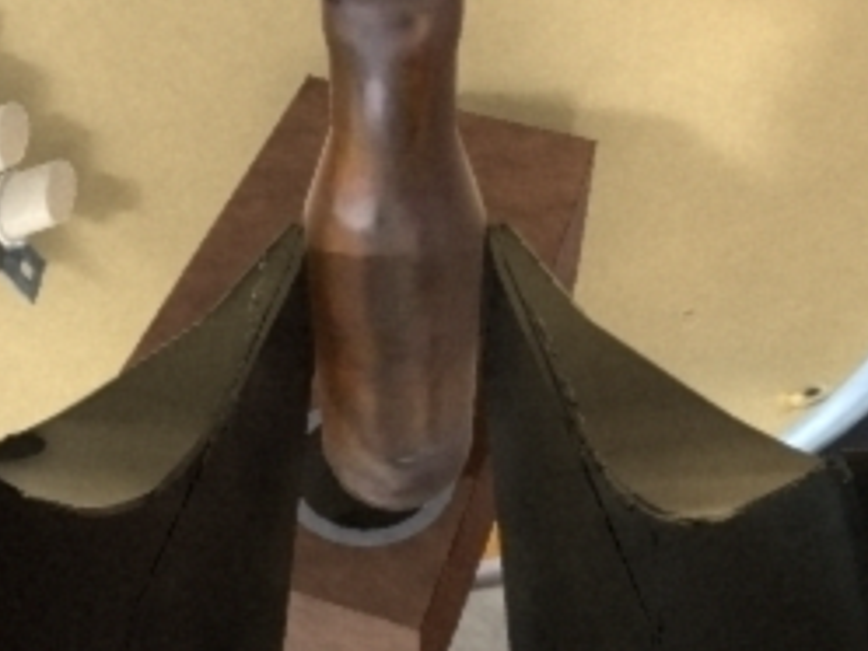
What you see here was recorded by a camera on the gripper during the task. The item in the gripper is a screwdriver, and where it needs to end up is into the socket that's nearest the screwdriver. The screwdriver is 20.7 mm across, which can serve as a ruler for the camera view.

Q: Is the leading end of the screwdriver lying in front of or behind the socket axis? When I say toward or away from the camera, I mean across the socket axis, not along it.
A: in front
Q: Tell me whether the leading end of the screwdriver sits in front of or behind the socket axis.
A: in front
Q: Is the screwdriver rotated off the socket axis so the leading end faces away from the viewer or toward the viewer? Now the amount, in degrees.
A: toward, 2.3°
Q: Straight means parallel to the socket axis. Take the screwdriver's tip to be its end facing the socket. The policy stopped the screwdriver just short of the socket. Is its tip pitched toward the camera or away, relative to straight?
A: Its tip is pitched toward the camera.
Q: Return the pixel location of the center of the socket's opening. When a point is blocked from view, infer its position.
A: (366, 468)
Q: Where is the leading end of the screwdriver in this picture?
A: (397, 462)
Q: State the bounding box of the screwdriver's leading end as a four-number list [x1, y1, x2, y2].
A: [333, 412, 460, 515]
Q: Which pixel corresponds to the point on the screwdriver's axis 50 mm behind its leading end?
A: (394, 219)
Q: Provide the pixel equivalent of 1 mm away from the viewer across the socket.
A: 5.6
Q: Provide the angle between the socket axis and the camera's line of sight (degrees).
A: 31.4°
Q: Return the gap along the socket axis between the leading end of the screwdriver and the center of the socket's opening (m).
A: 0.005 m
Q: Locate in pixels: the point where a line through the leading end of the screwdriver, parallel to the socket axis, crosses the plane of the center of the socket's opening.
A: (397, 479)
